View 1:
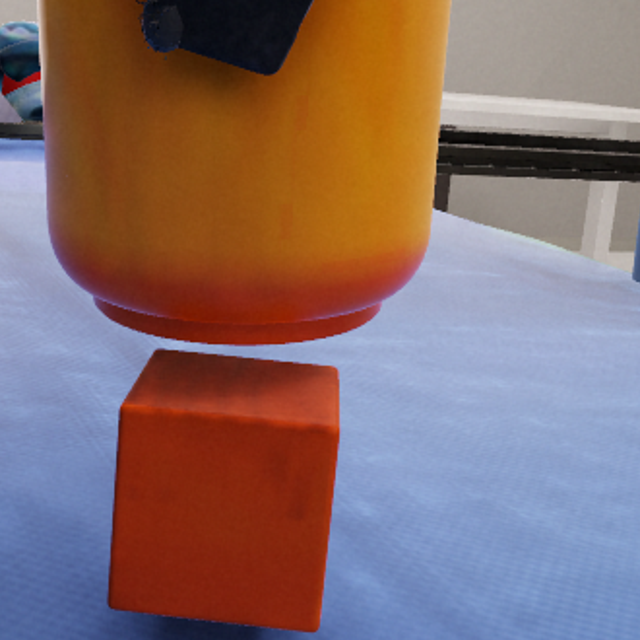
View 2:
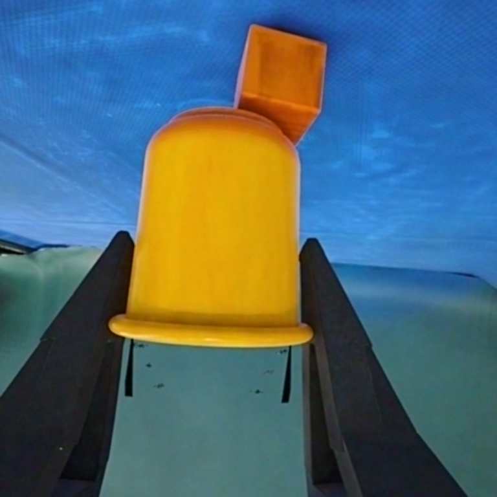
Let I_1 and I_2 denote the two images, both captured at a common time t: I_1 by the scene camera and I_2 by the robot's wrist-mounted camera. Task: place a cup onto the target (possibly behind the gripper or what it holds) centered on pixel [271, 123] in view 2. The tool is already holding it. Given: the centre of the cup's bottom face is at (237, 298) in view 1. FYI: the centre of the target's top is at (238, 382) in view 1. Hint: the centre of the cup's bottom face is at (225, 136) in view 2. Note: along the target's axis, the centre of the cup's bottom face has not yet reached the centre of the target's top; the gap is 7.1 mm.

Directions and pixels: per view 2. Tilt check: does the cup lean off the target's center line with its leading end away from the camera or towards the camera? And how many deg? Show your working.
If it were straight, the cup would be seen about 62° from end-on
It's seen about 65° from end-on
Its back end leans 65 - 62 = 3° away from the camera, so its leading end points towards the camera
Answer: 3° towards

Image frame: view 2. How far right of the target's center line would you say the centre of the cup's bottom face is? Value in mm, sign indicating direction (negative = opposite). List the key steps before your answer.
Leading end at (225, 136), target at (271, 123)
Gap along the axis ≈ 7.1 mm
Pushed straight on, it lands at (228, 117)
Its miss has a component of 43.5 px left
Scale that way ≈ 2.98 px/mm
Offset = 43.5 / 2.98 = 14.6 mm
Answer: -14.6

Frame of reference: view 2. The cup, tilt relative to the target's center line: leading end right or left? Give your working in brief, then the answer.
Leading end at (225, 136)
50 mm back along its center line: (216, 288)
If it were straight, that would be at (203, 286)
The difference has a component of 11.8 px right
At about 3.26 px/mm, that's 11.8 / 3.26 = 3.6 mm
Its back end leans asin(3.6 / 50) = 4° that way, so its leading end points left
Answer: Left
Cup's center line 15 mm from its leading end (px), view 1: (240, 187)
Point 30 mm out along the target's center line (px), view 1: (259, 133)
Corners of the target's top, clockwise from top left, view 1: (152, 345), (341, 364), (343, 428), (115, 404)
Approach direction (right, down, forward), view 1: [-0.08, 0.98, 0.20]
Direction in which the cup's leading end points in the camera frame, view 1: [-0.02, 0.96, 0.28]
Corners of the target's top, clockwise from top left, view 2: (240, 92), (322, 111), (296, 147), (229, 133)
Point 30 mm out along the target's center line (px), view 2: (261, 208)
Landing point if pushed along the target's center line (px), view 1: (233, 350)
